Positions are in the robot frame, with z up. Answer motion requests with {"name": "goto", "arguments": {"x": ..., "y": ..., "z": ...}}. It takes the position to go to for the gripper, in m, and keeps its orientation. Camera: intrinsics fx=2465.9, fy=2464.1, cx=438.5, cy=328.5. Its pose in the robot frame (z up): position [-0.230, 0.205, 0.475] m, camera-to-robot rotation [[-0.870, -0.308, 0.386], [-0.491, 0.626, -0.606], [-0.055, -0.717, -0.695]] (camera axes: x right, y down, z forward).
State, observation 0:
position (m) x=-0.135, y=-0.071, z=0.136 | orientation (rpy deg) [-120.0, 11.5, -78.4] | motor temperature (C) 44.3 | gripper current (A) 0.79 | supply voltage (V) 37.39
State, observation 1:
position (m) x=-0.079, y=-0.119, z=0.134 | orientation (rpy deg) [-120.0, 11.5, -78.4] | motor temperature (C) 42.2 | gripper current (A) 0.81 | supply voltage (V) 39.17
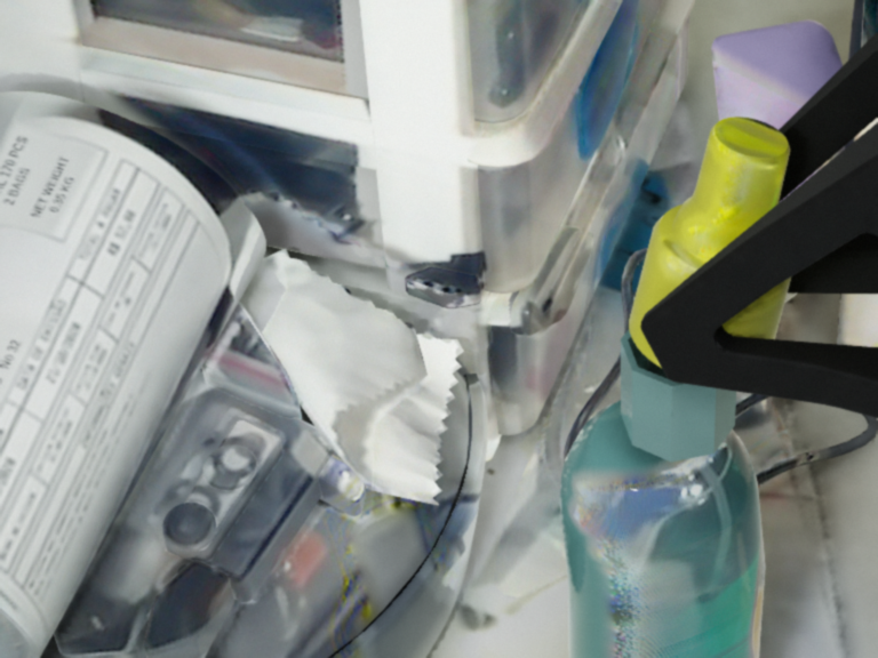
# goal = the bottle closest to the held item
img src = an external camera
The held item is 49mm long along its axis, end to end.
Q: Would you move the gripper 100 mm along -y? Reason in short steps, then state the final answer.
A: Now at x=-0.079, y=-0.119, z=0.134
Move by x=0.000, y=-0.100, z=0.000
x: -0.079 + 0.000 = -0.079
y: -0.119 - 0.100 = -0.219
z: 0.134 + 0.000 = 0.134
Answer: {"name": "goto", "arguments": {"x": -0.079, "y": -0.219, "z": 0.134}}
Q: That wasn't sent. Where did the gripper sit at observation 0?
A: x=-0.135, y=-0.071, z=0.136
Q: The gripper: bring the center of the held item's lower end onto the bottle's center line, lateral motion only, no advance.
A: {"name": "goto", "arguments": {"x": -0.074, "y": -0.120, "z": 0.134}}
